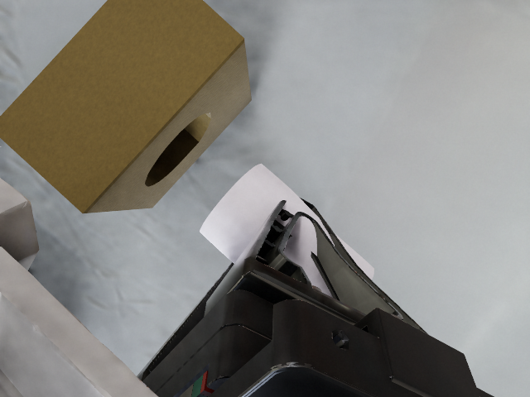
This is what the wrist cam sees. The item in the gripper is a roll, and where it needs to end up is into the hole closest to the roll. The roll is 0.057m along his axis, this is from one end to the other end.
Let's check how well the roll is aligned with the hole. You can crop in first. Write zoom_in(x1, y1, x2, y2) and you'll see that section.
zoom_in(90, 30, 410, 350)
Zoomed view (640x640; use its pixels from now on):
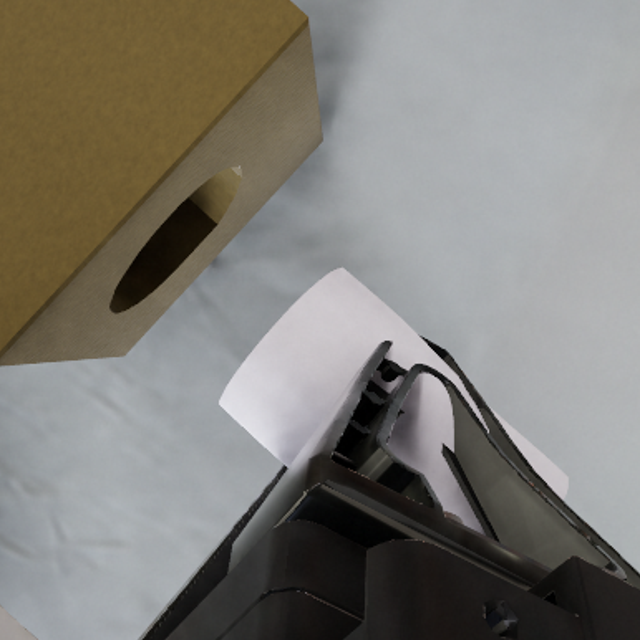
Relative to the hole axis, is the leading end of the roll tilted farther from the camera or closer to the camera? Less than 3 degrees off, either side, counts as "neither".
farther
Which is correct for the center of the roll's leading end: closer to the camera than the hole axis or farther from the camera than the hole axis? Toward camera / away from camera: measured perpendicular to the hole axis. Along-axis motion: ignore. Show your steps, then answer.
Leading end at (282, 337), hole at (177, 241)
Gap along the axis ≈ 27.8 mm
Pushed straight in, it lands at (174, 238)
Its miss has a component of 3.5 px closer to the camera
Scale that way ≈ 1.09 px/mm
Offset = 3.5 / 1.09 = 3.2 mm
Answer: closer
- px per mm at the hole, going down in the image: 5.1
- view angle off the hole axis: 78 degrees
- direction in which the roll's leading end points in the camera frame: [-0.74, -0.67, 0.08]
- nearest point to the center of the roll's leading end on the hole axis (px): (282, 338)
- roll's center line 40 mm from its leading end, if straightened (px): (436, 478)
